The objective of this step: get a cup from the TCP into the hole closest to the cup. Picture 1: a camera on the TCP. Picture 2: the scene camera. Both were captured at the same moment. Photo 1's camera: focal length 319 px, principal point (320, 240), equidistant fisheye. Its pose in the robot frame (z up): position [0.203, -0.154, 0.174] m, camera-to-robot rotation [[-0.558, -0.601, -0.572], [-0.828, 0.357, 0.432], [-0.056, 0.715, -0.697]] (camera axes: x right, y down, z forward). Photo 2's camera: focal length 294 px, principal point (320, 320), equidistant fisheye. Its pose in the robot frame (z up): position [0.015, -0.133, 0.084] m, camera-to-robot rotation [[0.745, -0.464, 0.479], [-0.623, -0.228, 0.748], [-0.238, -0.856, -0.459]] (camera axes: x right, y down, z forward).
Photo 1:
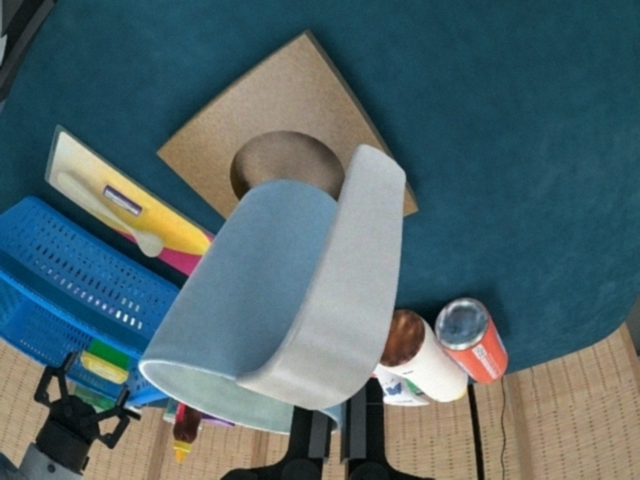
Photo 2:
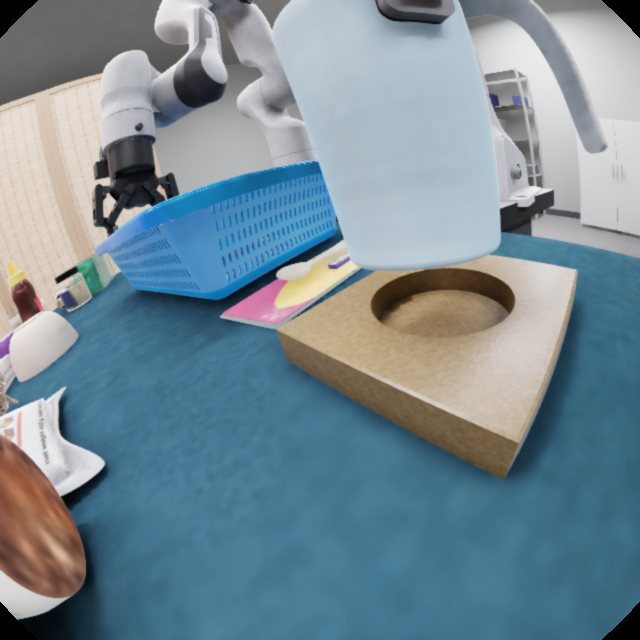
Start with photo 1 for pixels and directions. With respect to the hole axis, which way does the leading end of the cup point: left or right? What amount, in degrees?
6 degrees right
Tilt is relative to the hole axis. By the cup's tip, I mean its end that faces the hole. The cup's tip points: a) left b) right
b
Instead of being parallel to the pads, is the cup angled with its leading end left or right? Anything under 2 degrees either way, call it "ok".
right
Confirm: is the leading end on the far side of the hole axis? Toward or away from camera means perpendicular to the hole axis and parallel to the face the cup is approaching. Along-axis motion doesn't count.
yes
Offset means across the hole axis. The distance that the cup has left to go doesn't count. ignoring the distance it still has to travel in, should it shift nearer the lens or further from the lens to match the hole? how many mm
nearer the lens, 7.8 mm
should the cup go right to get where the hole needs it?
no
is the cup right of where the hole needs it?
yes
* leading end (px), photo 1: (292, 224)
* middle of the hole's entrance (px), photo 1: (286, 183)
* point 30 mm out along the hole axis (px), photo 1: (279, 216)
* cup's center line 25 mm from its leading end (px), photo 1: (282, 257)
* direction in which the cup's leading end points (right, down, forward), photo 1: [0.16, -0.70, 0.70]
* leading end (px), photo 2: (425, 250)
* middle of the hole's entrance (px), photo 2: (442, 295)
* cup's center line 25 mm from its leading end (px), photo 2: (415, 190)
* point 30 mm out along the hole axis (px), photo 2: (437, 234)
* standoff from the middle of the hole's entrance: 26.0 mm
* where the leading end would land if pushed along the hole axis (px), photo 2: (430, 305)
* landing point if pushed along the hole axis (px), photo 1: (297, 195)
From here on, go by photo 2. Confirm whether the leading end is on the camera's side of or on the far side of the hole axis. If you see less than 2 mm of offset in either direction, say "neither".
camera's side
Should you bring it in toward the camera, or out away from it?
Out away from it
